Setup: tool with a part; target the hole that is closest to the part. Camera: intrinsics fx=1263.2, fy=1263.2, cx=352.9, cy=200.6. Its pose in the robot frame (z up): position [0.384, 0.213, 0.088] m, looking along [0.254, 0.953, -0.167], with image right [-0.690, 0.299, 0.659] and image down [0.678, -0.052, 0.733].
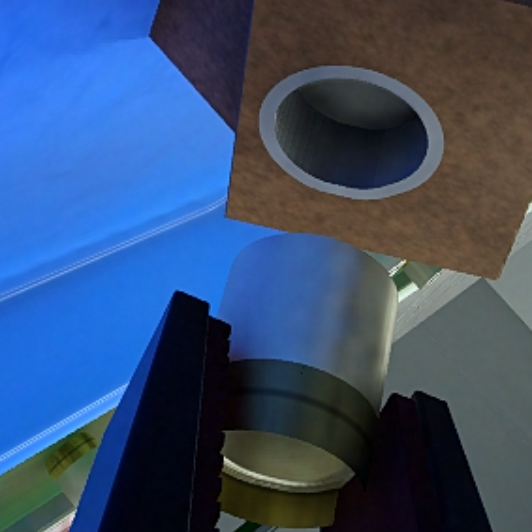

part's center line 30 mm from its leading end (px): (270, 481)
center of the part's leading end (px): (314, 286)
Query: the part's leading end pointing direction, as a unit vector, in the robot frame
[-0.44, 0.71, -0.55]
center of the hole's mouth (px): (350, 136)
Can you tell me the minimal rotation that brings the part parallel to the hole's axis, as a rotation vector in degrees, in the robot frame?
[0, 0, 0]
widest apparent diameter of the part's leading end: 171 px
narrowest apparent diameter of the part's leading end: 102 px
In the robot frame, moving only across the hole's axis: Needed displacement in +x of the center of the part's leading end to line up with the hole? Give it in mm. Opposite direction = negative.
2.1
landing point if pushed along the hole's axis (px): (352, 122)
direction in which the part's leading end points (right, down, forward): [0.16, -0.74, 0.65]
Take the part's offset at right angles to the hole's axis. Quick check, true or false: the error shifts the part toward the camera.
True
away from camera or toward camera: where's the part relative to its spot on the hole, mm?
toward camera, 3.0 mm
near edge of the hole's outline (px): (363, 80)
